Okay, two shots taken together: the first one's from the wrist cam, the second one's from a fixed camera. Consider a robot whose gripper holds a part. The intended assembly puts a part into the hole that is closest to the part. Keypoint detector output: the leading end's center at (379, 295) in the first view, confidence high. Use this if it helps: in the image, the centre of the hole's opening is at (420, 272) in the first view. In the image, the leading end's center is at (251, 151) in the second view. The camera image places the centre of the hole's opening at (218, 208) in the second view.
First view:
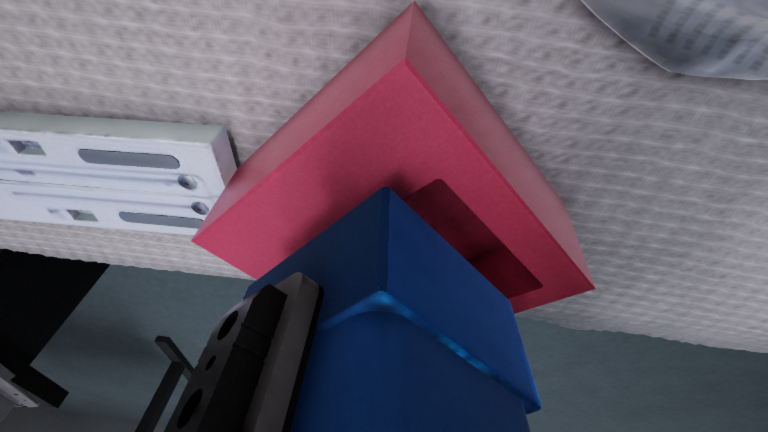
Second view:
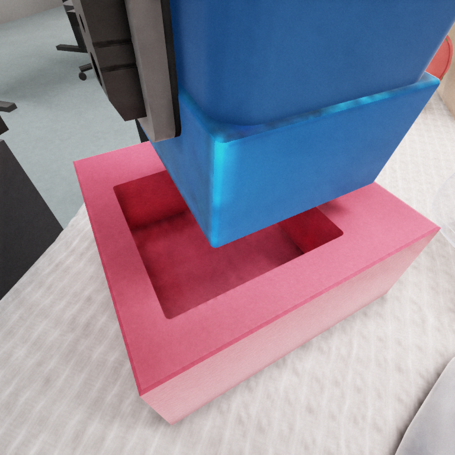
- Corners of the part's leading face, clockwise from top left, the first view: (245, 288), (386, 184), (511, 302), (374, 365)
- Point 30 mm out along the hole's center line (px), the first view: (418, 345)
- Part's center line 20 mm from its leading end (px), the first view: (376, 349)
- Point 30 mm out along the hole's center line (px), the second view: (215, 139)
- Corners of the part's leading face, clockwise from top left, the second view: (139, 123), (274, 93), (375, 181), (213, 249)
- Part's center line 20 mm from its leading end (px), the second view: (260, 100)
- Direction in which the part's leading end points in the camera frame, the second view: [-0.07, 0.59, 0.80]
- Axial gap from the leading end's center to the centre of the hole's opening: 18.2 mm
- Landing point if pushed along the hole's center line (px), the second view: (249, 188)
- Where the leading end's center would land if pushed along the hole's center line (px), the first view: (384, 254)
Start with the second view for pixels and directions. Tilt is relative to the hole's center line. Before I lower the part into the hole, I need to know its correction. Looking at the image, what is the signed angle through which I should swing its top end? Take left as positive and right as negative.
5°
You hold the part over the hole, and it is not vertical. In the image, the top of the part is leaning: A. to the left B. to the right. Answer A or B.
B
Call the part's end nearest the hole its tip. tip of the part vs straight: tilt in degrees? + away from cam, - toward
+6°
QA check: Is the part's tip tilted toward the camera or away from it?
The tip is tilted 6° away from the camera.
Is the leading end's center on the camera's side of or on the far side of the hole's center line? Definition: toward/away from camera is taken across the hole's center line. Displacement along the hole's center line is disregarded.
Far side
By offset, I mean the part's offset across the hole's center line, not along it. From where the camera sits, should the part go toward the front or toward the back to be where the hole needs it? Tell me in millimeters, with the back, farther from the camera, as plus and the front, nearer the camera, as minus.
-11.9 mm
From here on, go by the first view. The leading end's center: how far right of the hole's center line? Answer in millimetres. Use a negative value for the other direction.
-14.5
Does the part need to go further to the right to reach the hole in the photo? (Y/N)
Y
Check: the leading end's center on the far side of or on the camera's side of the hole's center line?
Camera's side
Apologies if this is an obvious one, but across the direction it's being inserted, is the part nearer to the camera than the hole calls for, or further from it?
nearer
